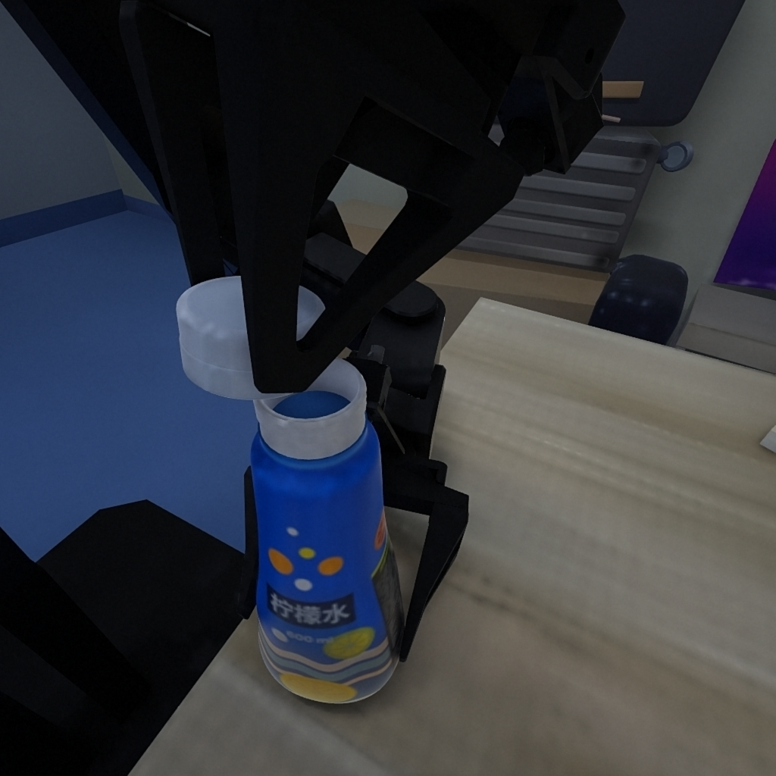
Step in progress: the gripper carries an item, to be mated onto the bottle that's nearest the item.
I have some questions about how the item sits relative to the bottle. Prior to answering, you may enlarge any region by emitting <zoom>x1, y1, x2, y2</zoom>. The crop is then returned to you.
<zoom>90, 220, 450, 580</zoom>
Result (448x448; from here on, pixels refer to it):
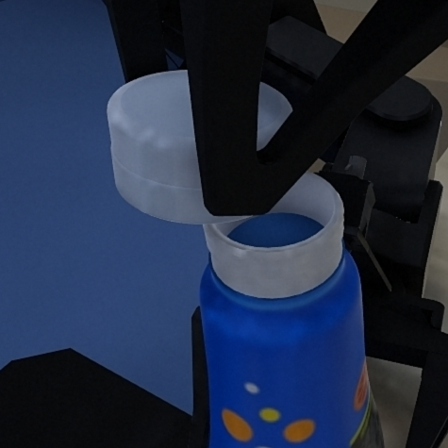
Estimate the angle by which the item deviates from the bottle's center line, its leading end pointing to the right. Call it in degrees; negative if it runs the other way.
-7
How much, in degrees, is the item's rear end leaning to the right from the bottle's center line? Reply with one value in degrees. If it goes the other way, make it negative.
7
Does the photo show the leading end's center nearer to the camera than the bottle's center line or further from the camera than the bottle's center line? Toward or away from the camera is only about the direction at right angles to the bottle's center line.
Further
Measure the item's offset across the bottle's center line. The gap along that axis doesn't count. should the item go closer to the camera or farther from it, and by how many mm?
closer to the camera, 7.7 mm
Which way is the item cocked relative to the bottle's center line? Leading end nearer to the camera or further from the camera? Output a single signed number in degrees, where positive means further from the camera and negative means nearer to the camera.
-3
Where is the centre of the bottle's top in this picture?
[273, 205]
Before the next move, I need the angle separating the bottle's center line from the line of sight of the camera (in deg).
51 deg
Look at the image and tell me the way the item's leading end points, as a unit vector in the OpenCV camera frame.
[-0.15, 0.82, 0.56]
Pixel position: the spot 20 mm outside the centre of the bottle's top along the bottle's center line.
[267, 138]
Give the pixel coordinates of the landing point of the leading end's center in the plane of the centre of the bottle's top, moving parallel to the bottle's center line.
[209, 195]
